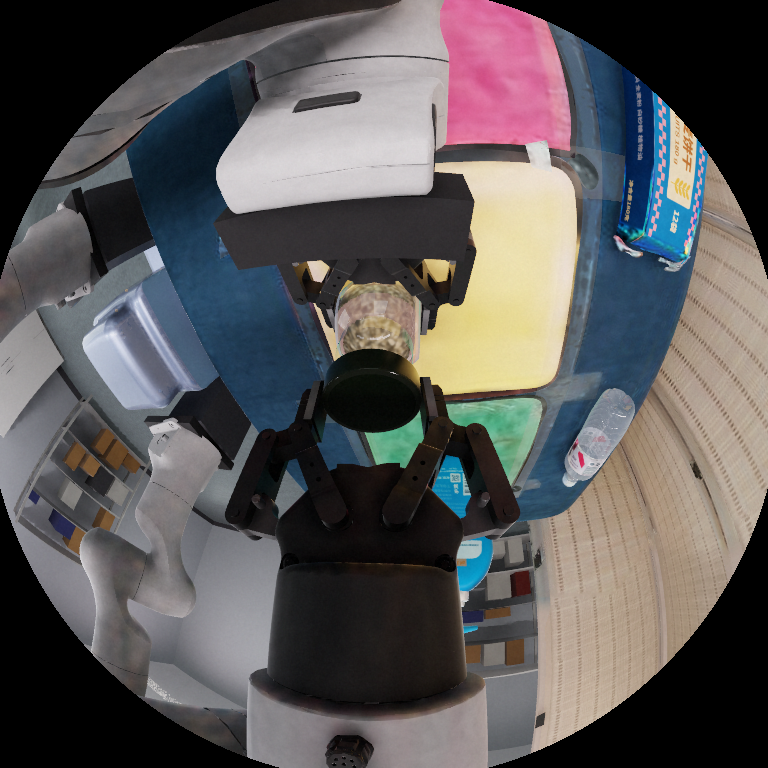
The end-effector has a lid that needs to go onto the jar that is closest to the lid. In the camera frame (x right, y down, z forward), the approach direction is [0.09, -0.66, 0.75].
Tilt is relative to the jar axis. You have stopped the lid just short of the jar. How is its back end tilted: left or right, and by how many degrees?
Right, 6°

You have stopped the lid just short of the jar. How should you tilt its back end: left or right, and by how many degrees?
Left, 6°

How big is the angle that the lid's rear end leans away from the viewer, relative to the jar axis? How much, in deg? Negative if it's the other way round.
4

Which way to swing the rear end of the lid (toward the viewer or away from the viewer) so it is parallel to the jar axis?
toward
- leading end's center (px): (372, 385)
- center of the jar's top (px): (375, 352)
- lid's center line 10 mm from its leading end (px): (371, 396)
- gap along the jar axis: 38.3 mm
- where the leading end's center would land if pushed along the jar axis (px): (378, 352)
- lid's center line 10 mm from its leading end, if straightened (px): (370, 395)
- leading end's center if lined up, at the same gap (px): (368, 385)
